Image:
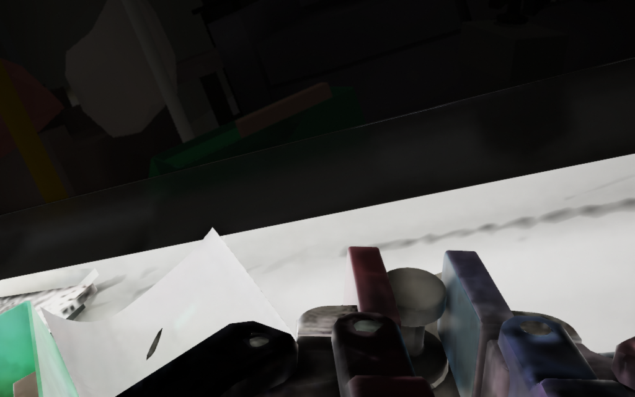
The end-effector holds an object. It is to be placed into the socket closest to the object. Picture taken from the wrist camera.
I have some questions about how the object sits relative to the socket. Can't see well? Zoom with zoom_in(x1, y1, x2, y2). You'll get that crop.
zoom_in(310, 197, 510, 397)
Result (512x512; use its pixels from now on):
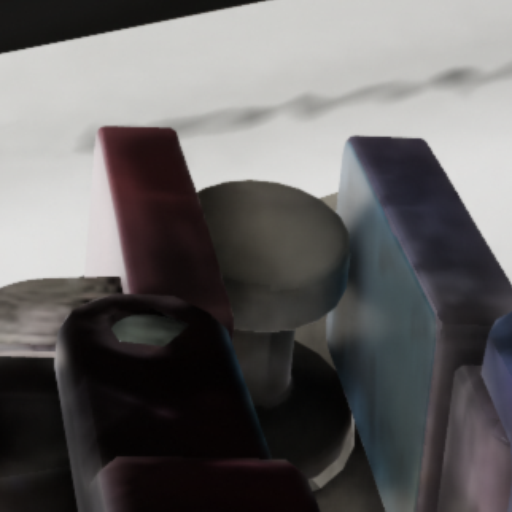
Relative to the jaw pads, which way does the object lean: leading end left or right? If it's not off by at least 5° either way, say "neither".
neither
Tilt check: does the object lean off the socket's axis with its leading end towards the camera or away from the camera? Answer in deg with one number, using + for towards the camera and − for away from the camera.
1
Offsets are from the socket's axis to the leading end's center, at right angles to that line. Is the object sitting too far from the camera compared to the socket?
No
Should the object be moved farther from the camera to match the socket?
Yes
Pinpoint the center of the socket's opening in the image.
[239, 419]
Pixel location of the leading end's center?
[242, 419]
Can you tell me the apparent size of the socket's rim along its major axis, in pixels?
230
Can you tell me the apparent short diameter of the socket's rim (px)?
158
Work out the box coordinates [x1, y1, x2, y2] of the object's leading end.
[134, 348, 349, 497]
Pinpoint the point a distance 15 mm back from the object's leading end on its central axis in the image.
[253, 292]
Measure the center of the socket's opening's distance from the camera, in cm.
18.2 cm
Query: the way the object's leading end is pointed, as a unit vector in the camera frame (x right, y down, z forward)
[-0.01, 0.86, 0.50]
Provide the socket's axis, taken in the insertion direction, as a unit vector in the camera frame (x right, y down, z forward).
[-0.01, 0.86, 0.51]
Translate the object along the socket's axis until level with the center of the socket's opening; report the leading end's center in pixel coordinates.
[240, 432]
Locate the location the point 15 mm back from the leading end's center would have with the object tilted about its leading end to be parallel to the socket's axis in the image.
[254, 294]
